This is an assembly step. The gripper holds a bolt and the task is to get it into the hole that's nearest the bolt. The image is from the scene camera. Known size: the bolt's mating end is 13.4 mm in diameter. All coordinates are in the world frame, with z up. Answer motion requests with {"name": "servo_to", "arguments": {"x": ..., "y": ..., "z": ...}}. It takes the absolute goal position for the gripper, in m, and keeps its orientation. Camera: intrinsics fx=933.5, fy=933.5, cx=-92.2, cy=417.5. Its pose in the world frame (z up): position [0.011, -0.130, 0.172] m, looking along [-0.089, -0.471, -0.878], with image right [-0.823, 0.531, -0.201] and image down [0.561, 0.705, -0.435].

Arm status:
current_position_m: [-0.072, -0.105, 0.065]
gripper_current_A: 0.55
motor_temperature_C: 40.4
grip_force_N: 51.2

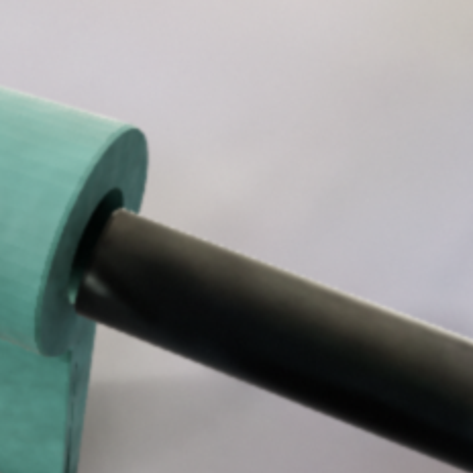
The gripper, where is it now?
[-0.072, -0.105, 0.065]
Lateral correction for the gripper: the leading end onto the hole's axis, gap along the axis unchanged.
{"name": "servo_to", "arguments": {"x": -0.076, "y": -0.107, "z": 0.062}}
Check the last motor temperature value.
40.4 C
